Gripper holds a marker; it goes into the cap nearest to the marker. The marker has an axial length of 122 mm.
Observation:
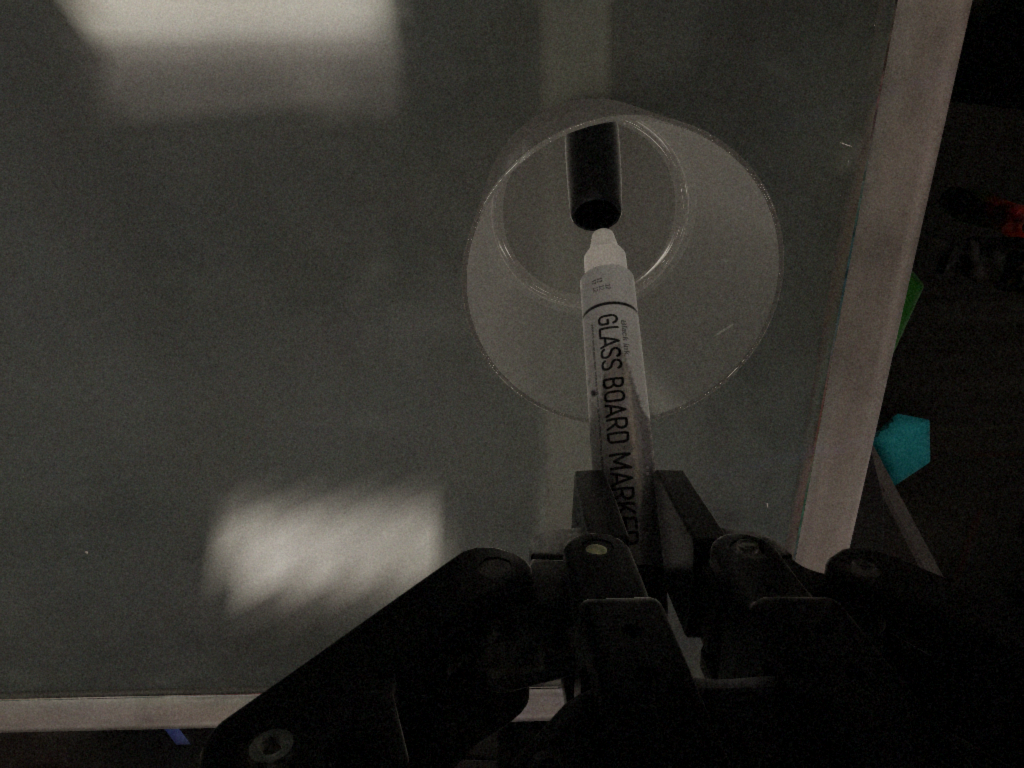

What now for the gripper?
It's lined up and straight, so guide it straight in.
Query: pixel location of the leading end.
x=601, y=219
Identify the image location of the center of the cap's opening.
x=596, y=214
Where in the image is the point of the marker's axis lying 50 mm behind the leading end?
x=613, y=356
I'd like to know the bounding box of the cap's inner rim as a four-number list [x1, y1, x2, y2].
[574, 199, 617, 229]
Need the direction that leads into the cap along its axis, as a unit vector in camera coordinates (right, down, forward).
[0.01, -0.88, 0.47]
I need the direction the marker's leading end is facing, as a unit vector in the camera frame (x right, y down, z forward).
[0.00, -0.87, 0.50]
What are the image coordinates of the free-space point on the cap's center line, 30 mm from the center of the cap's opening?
x=600, y=293
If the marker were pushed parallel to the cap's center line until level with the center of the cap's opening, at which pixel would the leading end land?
x=600, y=212
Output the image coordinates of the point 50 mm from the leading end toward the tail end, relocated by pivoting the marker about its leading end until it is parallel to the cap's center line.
x=610, y=359
